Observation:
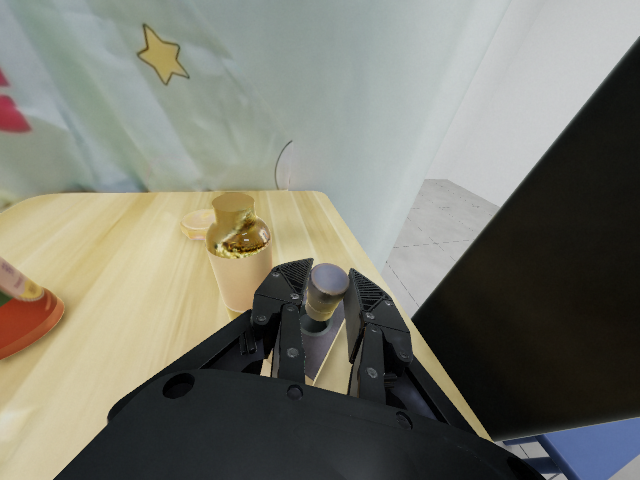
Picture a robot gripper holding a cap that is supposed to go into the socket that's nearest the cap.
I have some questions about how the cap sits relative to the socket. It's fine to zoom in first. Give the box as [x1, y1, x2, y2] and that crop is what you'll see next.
[270, 240, 370, 340]
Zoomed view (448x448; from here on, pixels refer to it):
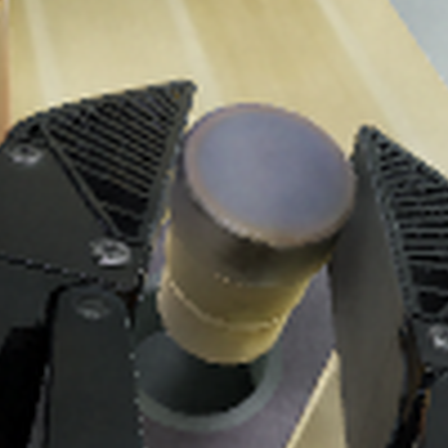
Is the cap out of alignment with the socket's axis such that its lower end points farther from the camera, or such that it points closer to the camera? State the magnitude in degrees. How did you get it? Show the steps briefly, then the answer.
If it were straight, the cap would be seen about 32° from end-on
It's seen about 34° from end-on
Its upper end leans 34 - 32 = 2° farther from the camera, so its lower end points closer to the camera
Answer: 2° closer
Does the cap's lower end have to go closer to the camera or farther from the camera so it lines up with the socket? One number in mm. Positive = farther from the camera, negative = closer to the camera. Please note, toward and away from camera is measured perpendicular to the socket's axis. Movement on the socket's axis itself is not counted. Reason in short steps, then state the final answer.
Lower end at (220, 305), socket at (196, 342)
Gap along the axis ≈ 16.7 mm
Pushed straight in, it lands at (211, 346)
Its miss has a component of 0.3 px closer to the camera
Scale that way ≈ 4.19 px/mm
Offset = 0.3 / 4.19 = 0.1 mm
Answer: 0.1
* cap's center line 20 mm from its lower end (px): (239, 248)
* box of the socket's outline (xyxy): [123, 278, 269, 415]
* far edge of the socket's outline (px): (210, 279)
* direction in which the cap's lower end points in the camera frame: [-0.19, 0.77, 0.61]
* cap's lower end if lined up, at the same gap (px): (205, 301)
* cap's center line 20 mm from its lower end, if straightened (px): (233, 248)
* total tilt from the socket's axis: 4°
